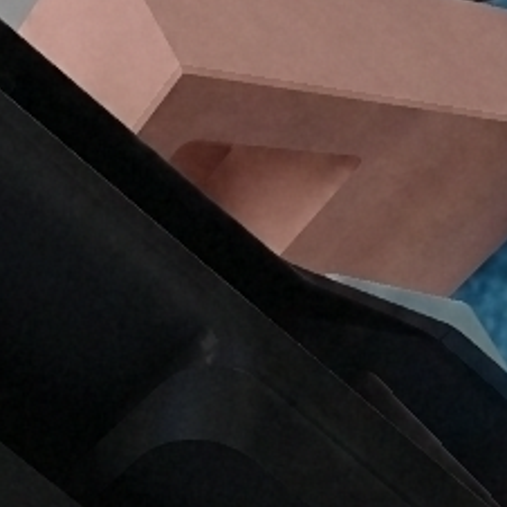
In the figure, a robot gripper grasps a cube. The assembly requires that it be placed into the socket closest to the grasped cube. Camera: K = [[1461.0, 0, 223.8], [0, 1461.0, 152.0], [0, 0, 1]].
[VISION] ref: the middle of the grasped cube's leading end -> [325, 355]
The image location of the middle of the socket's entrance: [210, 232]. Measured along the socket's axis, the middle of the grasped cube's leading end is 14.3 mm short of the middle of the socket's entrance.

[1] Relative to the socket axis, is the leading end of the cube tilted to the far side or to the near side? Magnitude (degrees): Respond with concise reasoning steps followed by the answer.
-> If it were straight, the cube would be seen about 67° from end-on
It's seen about 62° from end-on
Its back end leans 67 - 62 = 5° to the near side, so its leading end points to the far side
So: Far side, 5 deg

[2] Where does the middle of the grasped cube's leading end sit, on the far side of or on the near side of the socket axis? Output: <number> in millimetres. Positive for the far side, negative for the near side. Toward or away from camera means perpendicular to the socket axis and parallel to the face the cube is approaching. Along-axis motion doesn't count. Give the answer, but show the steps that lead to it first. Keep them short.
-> Leading end at [325, 355], socket at [210, 232]
Gap along the axis ≈ 14.3 mm
Pushed straight in, it lands at [267, 249]
Its miss has a component of 41.3 px to the far side
Scale that way ≈ 4.51 px/mm
Offset = 41.3 / 4.51 = 9.2 mm
So: 9.2

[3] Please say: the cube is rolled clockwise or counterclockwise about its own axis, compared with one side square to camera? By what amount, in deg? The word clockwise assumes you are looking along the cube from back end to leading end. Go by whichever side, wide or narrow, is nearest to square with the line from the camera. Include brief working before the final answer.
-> Across its leading end, its midline runs from [253, 425] to [402, 280]
Square to the camera, that would run from [221, 410] to [429, 301]
So it's rolled about 32° counterclockwise
So: Counterclockwise, 32 deg

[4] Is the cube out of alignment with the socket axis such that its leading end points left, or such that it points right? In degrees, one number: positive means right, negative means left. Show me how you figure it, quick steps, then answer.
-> Leading end at [325, 355]
10 mm back along its center line: [366, 434]
If it were straight, that would be at [369, 436]
The difference has a component of 1.5 px left
At about 9.96 px/mm, that's 1.5 / 9.96 = 0.2 mm
Its back end leans asin(0.2 / 10) = 1° that way, so its leading end points right
So: 1

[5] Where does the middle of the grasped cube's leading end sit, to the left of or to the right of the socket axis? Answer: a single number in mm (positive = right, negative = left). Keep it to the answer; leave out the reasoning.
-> 4.5

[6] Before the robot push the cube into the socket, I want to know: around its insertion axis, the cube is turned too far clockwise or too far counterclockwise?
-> Too far clockwise
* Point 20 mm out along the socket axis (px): [293, 392]
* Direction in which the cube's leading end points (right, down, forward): [-0.37, -0.71, 0.60]
